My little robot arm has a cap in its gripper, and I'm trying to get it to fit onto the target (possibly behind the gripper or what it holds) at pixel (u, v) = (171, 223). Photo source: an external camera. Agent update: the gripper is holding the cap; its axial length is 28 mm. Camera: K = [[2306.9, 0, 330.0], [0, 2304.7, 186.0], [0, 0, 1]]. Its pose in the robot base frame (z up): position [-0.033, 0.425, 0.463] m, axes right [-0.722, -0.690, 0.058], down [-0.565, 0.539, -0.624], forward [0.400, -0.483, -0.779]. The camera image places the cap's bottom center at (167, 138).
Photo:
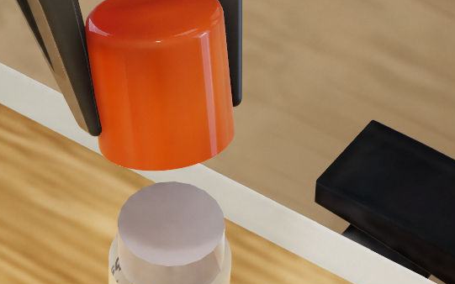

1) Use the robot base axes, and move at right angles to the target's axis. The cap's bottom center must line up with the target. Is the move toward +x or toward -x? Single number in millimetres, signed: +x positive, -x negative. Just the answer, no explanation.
-2

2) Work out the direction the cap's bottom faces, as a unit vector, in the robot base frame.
[-0.35, 0.18, -0.92]

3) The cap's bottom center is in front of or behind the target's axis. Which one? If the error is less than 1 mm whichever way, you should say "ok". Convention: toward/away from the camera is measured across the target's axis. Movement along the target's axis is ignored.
Behind

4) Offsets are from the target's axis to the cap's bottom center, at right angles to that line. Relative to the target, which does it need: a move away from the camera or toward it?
toward

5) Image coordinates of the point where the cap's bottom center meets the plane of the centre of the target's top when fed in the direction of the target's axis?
(166, 215)

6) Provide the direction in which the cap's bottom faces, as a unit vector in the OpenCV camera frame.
[0.08, 0.87, 0.49]

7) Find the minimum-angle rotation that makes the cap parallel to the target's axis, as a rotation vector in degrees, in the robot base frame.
[-10, -21, 0]

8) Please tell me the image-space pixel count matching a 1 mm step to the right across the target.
4.9

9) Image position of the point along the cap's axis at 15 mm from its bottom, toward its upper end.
(158, 70)

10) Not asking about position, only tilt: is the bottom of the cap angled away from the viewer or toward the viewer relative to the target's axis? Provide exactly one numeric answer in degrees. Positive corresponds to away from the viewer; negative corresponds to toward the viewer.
-22.3

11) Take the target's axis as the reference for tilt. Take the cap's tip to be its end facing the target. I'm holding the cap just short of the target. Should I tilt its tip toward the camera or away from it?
Away from the camera.

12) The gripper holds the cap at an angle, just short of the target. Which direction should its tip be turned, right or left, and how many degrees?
Left, 6.8 degrees

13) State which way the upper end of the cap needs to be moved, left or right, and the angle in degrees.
Right, 6.8 degrees

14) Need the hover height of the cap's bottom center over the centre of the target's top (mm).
25

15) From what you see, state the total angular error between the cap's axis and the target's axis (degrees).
23.3

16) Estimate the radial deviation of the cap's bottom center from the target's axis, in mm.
2
